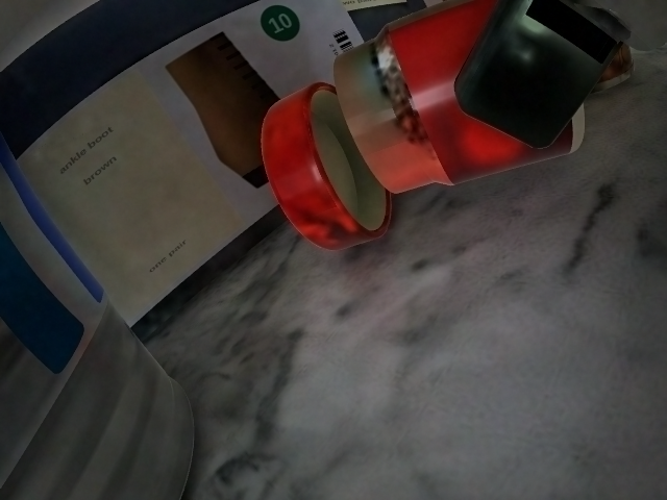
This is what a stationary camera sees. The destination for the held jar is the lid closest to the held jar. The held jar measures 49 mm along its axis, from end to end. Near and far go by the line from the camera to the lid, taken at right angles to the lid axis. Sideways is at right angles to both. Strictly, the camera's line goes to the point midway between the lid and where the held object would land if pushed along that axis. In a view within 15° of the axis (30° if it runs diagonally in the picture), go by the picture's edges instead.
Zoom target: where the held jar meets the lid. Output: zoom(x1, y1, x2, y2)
zoom(190, 0, 480, 290)
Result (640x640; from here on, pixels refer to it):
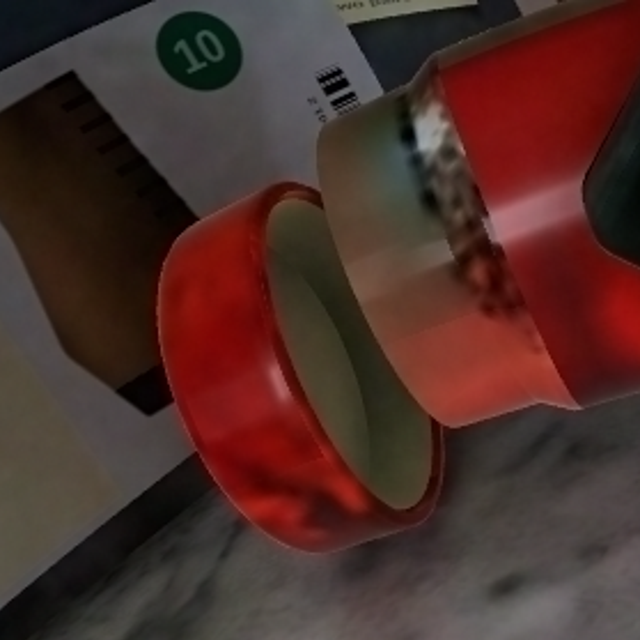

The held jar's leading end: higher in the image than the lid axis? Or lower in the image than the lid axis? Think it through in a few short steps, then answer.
Leading end at (406, 269), lid at (366, 346)
Gap along the axis ≈ 6.4 mm
Pushed straight in, it lands at (360, 288)
Its miss has a component of 56.1 px toward the top of the picture
Scale that way ≈ 8.19 px/mm
Offset = 56.1 / 8.19 = 6.8 mm
=> higher

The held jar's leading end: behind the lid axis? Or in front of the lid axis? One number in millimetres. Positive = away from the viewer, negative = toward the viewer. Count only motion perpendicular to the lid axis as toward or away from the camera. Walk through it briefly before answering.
Leading end at (406, 269), lid at (366, 346)
Gap along the axis ≈ 6.4 mm
Pushed straight in, it lands at (360, 288)
Its miss has a component of 17.3 px away from the viewer
Scale that way ≈ 2.8 px/mm
Offset = 17.3 / 2.8 = 6.2 mm
=> 6.2

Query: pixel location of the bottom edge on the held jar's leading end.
(465, 422)

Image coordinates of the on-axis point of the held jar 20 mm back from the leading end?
(560, 212)

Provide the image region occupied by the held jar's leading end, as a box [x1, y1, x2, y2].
[315, 120, 473, 427]

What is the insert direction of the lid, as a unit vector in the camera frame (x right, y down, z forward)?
[-0.84, 0.23, 0.49]

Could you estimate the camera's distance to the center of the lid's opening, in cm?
9.0 cm

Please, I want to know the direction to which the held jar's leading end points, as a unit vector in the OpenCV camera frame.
[-0.84, 0.22, 0.49]
